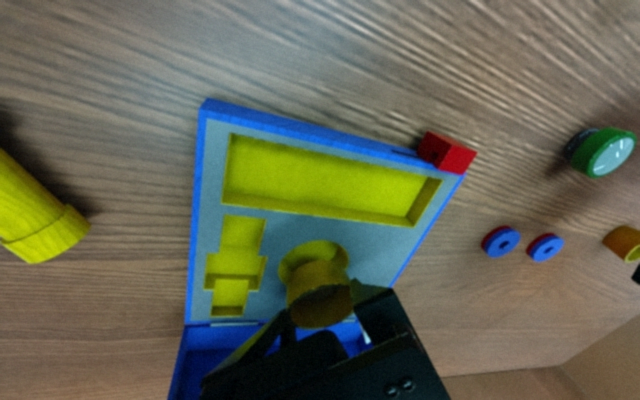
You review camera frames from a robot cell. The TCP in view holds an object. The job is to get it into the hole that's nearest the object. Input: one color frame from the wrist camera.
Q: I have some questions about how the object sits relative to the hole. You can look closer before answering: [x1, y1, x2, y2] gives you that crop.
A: [230, 200, 370, 340]
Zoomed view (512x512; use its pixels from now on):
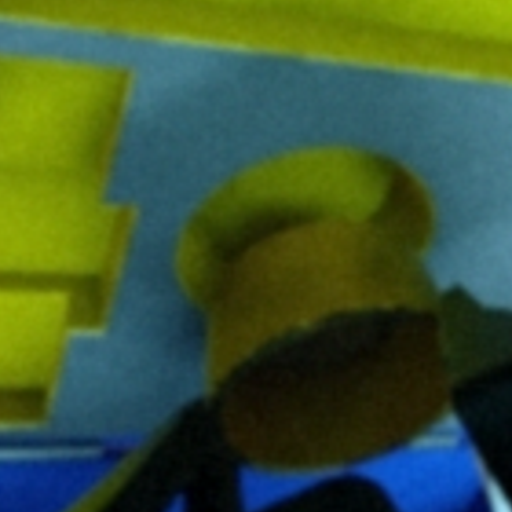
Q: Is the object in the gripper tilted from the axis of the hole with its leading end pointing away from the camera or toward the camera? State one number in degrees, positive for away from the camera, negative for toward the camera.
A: -1
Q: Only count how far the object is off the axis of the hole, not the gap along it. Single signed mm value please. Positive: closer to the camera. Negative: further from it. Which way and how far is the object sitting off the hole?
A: -12.6
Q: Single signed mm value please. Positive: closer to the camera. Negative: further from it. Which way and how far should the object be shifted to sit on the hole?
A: 12.6
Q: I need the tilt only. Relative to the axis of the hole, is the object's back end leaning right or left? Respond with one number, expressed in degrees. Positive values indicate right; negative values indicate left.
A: 1
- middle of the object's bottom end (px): (317, 294)
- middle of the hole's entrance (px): (309, 247)
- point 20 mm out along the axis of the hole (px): (328, 322)
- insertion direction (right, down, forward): [-0.21, -0.55, 0.81]
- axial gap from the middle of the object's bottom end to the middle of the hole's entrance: 3.1 mm
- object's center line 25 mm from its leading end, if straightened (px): (341, 392)
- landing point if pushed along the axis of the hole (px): (314, 283)
